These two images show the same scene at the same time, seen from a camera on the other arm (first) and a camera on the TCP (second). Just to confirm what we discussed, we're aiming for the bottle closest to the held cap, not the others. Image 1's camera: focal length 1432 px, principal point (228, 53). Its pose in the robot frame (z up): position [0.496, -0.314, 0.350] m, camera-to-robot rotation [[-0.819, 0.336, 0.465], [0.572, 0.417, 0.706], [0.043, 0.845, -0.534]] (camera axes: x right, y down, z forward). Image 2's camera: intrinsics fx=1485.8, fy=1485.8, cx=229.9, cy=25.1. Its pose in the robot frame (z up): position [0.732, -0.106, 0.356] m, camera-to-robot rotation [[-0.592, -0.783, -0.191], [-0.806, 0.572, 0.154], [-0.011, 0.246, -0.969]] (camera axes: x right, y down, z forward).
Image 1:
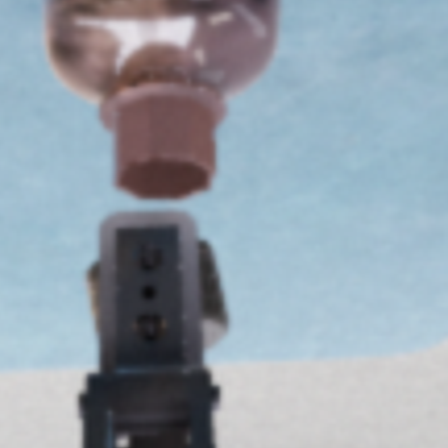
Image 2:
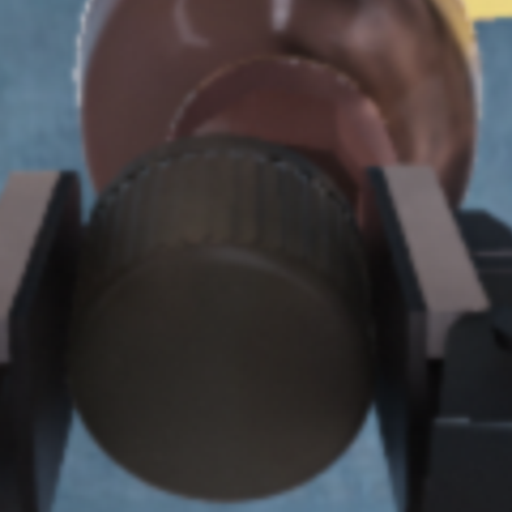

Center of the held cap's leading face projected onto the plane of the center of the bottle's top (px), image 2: (226, 197)
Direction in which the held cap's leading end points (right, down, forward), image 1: [-0.23, -0.82, 0.52]
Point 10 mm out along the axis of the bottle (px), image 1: (165, 217)
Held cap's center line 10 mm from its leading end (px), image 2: (222, 321)
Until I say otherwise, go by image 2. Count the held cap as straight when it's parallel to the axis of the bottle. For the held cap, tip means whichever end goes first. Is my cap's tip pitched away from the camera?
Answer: No.
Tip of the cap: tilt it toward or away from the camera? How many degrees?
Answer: Away, 11°
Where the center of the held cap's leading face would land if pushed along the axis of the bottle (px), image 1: (148, 192)
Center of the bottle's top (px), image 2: (281, 228)
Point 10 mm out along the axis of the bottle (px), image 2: (283, 262)
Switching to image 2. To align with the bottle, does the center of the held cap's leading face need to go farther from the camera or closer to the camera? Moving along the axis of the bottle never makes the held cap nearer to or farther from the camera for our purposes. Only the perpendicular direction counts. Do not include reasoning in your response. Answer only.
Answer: Farther
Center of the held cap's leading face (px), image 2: (223, 263)
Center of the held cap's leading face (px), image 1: (149, 265)
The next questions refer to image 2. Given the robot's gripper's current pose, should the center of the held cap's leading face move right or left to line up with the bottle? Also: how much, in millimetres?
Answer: 6.4 mm right
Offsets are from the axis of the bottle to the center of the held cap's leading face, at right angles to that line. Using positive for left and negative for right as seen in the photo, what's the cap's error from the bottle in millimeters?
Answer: +6.4 mm
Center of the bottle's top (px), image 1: (164, 179)
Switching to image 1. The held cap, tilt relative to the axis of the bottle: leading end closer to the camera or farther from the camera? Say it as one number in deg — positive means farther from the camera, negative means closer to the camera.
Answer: 0
